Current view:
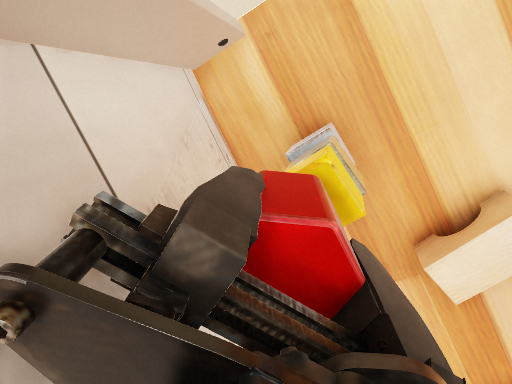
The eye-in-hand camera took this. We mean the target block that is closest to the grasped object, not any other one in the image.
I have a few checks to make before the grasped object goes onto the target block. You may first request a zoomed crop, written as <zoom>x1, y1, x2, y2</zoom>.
<zoom>180, 90, 410, 320</zoom>
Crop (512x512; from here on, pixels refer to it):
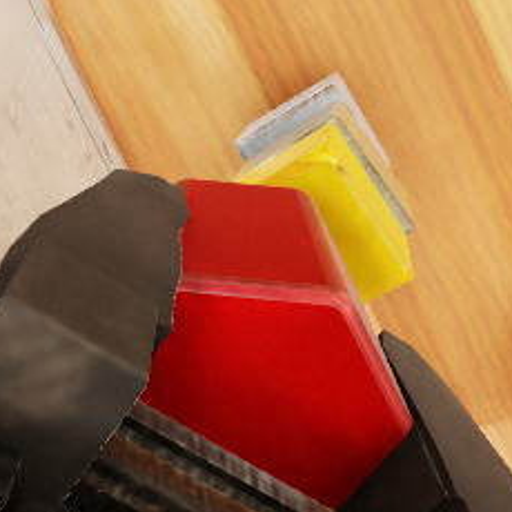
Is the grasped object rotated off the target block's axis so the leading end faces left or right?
left
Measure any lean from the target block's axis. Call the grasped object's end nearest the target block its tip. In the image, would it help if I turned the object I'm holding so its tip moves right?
Yes
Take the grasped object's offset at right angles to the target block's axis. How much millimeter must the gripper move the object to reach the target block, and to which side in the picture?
9.2 mm to the right
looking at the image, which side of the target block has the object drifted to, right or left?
left
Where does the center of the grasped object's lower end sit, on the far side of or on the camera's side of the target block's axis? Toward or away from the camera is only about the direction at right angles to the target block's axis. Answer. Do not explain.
far side
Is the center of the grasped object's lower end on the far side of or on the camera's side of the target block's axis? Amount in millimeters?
far side, 6.7 mm
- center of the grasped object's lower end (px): [231, 285]
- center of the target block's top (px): [299, 254]
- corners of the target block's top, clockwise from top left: [188, 230], [328, 143], [416, 279], [272, 354]
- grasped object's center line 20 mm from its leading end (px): [234, 341]
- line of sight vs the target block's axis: 19 degrees
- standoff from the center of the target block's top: 8.5 mm
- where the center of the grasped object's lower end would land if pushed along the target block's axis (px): [239, 269]
